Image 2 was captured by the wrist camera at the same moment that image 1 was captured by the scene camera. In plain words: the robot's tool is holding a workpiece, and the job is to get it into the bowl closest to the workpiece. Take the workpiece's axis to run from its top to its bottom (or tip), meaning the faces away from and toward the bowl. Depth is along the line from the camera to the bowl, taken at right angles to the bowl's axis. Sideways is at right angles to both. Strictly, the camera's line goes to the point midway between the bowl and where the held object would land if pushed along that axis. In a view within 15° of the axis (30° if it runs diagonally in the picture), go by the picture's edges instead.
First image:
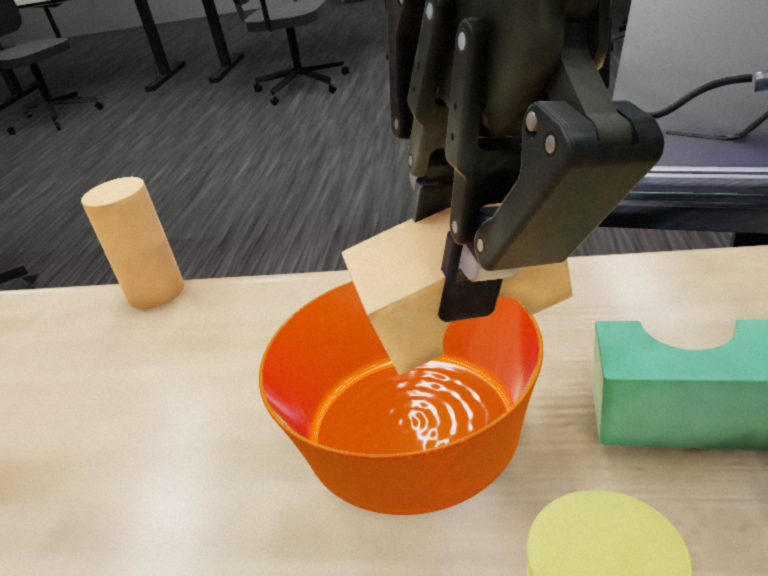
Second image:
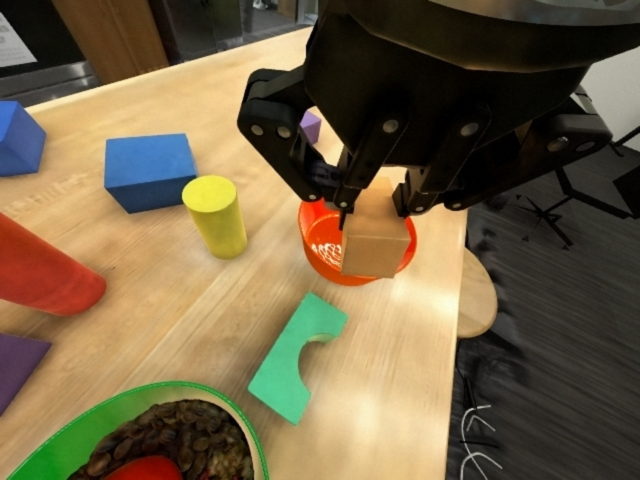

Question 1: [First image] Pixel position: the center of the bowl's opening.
x=397, y=347

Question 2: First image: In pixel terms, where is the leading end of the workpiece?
x=468, y=305

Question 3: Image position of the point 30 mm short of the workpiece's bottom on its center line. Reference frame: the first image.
x=452, y=255

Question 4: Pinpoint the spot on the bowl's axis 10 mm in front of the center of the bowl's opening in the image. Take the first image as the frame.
x=394, y=328

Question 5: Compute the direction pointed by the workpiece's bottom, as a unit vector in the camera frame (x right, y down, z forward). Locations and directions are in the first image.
[0.29, 0.66, 0.70]

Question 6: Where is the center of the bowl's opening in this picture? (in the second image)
x=359, y=221

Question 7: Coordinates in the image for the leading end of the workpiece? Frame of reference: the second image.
x=362, y=240

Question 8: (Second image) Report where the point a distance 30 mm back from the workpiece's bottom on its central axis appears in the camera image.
x=369, y=211

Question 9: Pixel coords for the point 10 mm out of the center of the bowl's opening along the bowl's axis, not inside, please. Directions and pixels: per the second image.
x=362, y=215

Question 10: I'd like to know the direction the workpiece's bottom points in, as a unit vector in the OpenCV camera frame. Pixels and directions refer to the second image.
[-0.03, 0.71, 0.70]

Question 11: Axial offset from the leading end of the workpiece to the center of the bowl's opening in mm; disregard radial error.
13.5 mm

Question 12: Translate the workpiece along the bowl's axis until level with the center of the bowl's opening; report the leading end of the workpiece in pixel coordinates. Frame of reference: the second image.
x=357, y=248

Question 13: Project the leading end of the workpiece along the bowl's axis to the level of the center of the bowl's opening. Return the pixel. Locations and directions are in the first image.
x=470, y=330

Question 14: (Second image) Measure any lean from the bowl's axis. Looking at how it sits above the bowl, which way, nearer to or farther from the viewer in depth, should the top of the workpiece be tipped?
Toward the viewer

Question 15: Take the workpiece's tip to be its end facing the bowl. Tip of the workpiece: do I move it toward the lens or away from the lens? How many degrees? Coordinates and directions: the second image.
Away from the lens, 7°

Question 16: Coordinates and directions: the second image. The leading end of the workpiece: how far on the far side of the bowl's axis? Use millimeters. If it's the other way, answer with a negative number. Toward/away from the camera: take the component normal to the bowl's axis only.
-29.9

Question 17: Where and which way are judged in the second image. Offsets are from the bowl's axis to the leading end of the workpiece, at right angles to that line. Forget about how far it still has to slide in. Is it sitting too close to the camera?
Yes

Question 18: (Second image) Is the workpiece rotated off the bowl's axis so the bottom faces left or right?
Right

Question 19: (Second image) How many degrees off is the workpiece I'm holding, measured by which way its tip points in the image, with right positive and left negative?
13°

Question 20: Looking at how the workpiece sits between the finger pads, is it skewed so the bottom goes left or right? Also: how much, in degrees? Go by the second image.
0°

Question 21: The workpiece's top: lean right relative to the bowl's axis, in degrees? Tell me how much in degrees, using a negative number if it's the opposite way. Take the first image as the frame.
-9

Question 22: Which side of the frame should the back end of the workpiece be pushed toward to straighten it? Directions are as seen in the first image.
Right
